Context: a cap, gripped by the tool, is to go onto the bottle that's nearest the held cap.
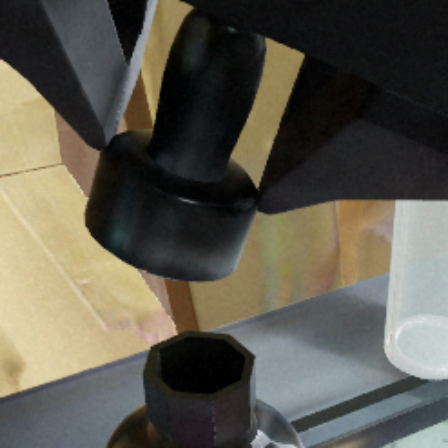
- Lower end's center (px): x=161, y=243
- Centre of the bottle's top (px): x=199, y=364
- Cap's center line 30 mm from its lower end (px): x=222, y=45
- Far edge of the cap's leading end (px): x=157, y=207
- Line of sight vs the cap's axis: 63°
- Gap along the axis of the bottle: 19.9 mm
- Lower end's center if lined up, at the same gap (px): x=193, y=256
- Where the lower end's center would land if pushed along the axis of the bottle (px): x=170, y=352
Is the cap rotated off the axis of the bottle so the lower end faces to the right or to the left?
Left
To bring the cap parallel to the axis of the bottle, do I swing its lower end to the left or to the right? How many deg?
Right, 19°
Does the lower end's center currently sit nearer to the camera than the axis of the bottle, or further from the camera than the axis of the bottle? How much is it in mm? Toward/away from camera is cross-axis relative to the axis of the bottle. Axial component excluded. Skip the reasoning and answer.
Further, 3.2 mm
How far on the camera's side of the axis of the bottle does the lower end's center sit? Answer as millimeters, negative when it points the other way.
-3.2
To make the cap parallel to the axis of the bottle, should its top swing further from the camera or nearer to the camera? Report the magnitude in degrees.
Nearer, 5°
